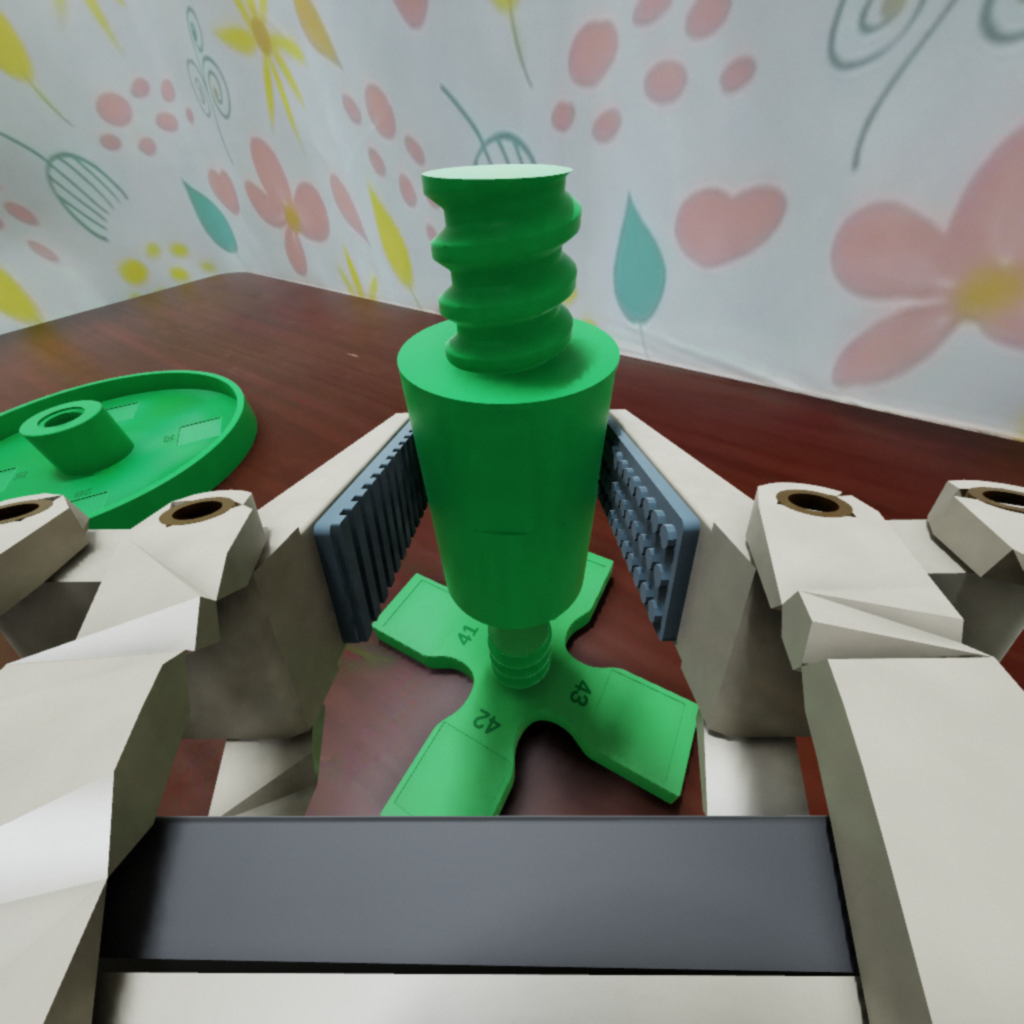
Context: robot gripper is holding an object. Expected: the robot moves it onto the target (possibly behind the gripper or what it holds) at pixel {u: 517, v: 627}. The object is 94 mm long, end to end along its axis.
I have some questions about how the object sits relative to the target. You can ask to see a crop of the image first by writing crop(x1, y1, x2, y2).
crop(360, 340, 810, 790)
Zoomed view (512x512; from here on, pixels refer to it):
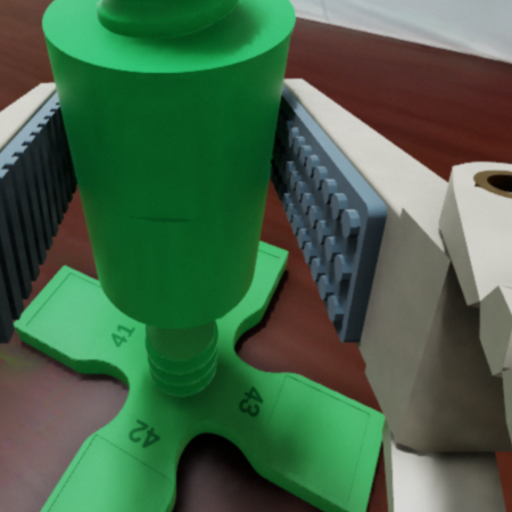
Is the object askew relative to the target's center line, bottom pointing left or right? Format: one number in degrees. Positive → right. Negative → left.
-1.2
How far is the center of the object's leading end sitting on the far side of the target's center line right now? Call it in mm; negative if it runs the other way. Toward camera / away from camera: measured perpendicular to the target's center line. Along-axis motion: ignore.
1.9
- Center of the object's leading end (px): (175, 258)
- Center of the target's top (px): (179, 326)
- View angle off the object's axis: 38.4°
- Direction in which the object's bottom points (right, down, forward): [0.02, 0.72, 0.69]
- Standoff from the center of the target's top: 32.2 mm
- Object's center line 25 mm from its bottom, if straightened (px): (171, 191)
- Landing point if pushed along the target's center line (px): (179, 321)
